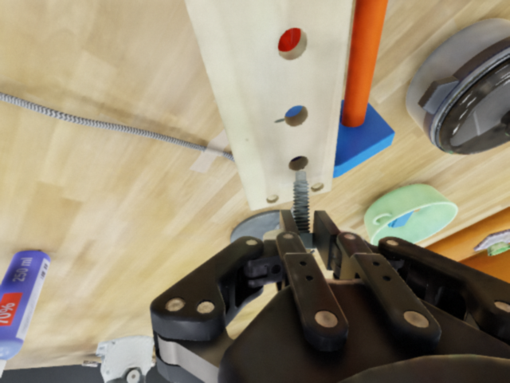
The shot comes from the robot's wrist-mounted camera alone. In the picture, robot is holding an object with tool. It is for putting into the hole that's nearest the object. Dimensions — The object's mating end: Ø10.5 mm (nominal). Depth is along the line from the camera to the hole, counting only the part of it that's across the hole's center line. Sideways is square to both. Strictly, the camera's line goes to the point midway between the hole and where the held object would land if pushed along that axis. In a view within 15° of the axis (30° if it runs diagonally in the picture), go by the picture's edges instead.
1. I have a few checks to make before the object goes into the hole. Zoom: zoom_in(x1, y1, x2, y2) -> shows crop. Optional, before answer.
zoom_in(260, 140, 360, 240)
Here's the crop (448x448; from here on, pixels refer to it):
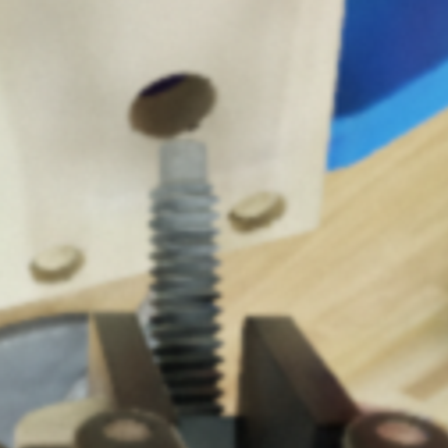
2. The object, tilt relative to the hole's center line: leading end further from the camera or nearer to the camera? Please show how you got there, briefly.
If it were straight, the object would be seen about 50° from end-on
It's seen about 76° from end-on
Its tail end leans 76 - 50 = 26° further from the camera, so its leading end points nearer to the camera
=> Nearer
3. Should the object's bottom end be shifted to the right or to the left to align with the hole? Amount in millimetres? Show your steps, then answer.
Leading end at (182, 144), hole at (172, 107)
Gap along the axis ≈ 8.1 mm
Pushed straight in, it lands at (167, 108)
Its miss has a component of 5.5 px to the left
Scale that way ≈ 6.4 px/mm
Offset = 5.5 / 6.4 = 0.9 mm
=> 0.9 mm right
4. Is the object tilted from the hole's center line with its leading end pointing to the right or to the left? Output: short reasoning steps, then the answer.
Leading end at (182, 144)
30 mm back along its center line: (186, 338)
If it were straight, that would be at (247, 297)
The difference has a component of 75.0 px to the left
At about 7.01 px/mm, that's 75.0 / 7.01 = 10.7 mm
Its tail end leans asin(10.7 / 30) = 21° that way, so its leading end points to the right
=> Right
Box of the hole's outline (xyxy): [130, 74, 215, 138]
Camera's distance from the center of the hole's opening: 18.7 cm
